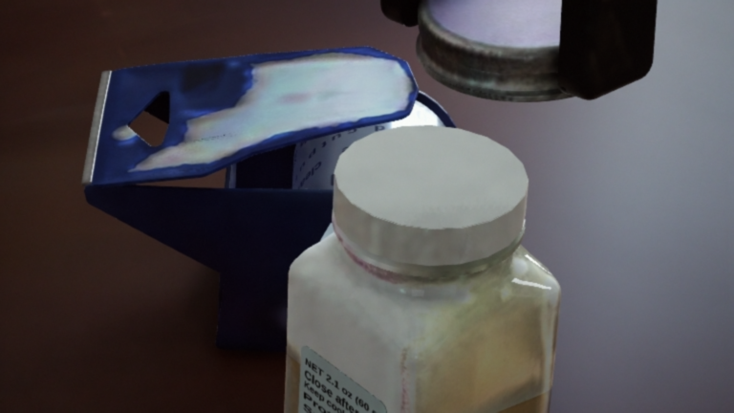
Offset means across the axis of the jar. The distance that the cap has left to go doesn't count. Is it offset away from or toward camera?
Away

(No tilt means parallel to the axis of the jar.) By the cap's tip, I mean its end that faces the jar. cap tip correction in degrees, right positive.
-5

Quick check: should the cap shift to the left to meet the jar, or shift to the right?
It should shift to the left.

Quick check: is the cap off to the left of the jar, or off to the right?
It's off to the right.

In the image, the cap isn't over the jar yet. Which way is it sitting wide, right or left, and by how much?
Right, 17.4 mm
